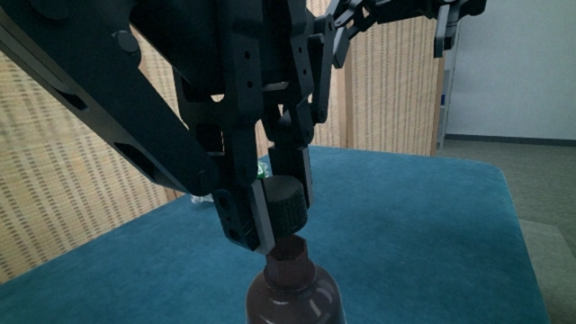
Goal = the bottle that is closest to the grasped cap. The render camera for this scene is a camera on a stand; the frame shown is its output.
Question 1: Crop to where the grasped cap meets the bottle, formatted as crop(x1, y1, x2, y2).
crop(200, 150, 330, 280)
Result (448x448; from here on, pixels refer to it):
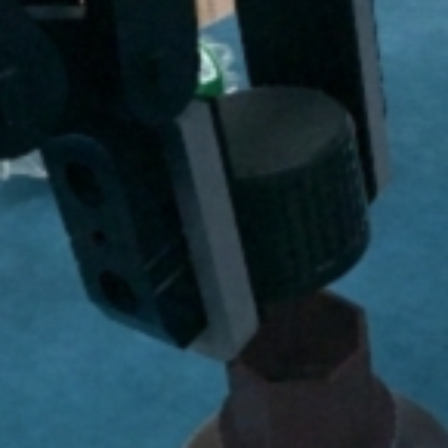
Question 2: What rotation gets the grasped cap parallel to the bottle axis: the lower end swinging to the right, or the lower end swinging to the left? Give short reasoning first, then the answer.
Lower end at x=273, y=238
10 mm back along its center line: x=262, y=183
If it were straight, that would be at x=266, y=181
The difference has a component of 4.8 px to the left
At about 6.61 px/mm, that's 4.8 / 6.61 = 0.7 mm
Its tail end leans asin(0.7 / 10) = 4° that way, so its lower end points to the right
So: Left
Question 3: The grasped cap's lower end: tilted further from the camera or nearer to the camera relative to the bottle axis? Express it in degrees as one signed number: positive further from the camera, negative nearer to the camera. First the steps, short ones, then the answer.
Lower end at x=273, y=238
10 mm back along its center line: x=262, y=183
If it were straight, that would be at x=266, y=181
The difference has a component of 1.2 px nearer to the camera
At about 3.33 px/mm, that's 1.2 / 3.33 = 0.4 mm
Its tail end leans asin(0.4 / 10) = 2° that way, so its lower end points further from the camera
So: 2
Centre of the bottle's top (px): x=296, y=333
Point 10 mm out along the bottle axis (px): x=290, y=283
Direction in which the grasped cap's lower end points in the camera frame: [0.16, 0.91, 0.38]
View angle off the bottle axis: 50°
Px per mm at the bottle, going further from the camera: 4.1
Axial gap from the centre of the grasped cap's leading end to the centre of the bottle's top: 19.7 mm
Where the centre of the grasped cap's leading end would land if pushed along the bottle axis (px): x=286, y=340
